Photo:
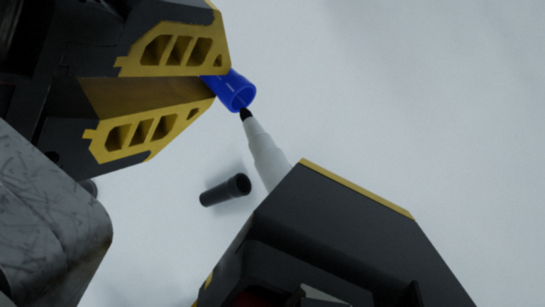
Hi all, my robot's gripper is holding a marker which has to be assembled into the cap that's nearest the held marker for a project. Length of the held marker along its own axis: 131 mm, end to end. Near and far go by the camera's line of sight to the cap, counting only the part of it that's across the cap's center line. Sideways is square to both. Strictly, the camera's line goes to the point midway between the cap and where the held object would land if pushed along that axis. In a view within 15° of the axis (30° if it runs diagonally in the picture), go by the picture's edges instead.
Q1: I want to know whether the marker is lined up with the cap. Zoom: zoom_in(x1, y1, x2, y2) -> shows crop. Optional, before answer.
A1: zoom_in(190, 50, 320, 180)
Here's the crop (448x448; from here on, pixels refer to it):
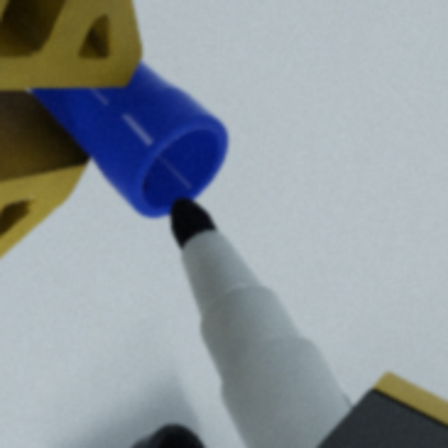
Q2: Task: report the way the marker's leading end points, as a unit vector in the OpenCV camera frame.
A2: [-0.36, -0.66, 0.66]
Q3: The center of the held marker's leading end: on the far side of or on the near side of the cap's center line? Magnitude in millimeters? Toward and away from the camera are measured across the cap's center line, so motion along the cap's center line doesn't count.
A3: 0 mm
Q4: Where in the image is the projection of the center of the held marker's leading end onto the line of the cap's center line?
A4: (197, 184)
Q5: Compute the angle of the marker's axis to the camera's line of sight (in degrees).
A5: 44°
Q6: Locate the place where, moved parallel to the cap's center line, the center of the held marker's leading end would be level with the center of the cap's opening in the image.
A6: (163, 186)
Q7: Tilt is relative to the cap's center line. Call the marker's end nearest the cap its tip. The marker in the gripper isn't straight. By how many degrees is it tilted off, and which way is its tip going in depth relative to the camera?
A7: 16°, tip away from the camera
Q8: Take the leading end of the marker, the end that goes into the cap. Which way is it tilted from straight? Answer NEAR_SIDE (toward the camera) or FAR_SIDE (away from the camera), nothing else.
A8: FAR_SIDE
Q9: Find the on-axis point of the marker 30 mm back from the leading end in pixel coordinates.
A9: (275, 382)
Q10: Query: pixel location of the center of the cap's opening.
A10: (181, 169)
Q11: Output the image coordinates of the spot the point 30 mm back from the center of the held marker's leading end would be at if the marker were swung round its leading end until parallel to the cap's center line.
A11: (355, 371)
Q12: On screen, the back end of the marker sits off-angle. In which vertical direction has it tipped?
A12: Down
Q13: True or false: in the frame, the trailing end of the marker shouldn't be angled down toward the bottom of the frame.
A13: True
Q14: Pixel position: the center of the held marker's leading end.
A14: (178, 201)
